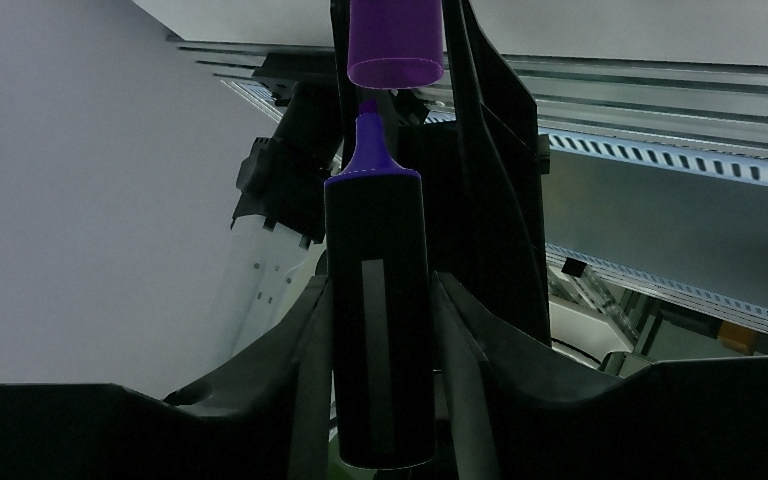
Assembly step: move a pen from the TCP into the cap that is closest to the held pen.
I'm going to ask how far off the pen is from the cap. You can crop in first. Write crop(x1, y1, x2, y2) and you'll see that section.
crop(210, 0, 480, 270)
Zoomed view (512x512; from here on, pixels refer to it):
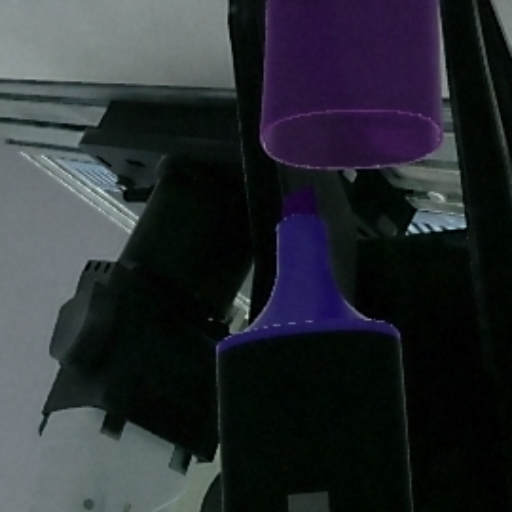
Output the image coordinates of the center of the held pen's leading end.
(299, 187)
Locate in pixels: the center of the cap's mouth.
(351, 140)
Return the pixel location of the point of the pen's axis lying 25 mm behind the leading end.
(308, 337)
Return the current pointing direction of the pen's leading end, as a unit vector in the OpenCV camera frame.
[-0.06, -0.96, 0.27]
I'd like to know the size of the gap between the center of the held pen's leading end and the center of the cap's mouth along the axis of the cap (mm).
2.2
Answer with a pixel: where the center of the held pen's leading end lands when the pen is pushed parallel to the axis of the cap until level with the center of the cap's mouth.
(300, 175)
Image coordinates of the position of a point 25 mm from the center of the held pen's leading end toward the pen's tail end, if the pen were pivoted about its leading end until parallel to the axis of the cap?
(296, 338)
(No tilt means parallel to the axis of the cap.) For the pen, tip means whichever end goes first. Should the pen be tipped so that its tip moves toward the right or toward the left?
Its tip should move toward the right.
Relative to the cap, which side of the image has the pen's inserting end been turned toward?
Left
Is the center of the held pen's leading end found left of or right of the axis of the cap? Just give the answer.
Left
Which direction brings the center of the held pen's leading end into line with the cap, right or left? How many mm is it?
7.8 mm right
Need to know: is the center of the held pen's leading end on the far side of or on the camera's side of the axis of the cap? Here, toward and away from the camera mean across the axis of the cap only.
Far side
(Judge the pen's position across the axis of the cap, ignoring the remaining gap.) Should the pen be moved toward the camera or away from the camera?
toward the camera
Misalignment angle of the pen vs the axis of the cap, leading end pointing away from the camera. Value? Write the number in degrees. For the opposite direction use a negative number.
1
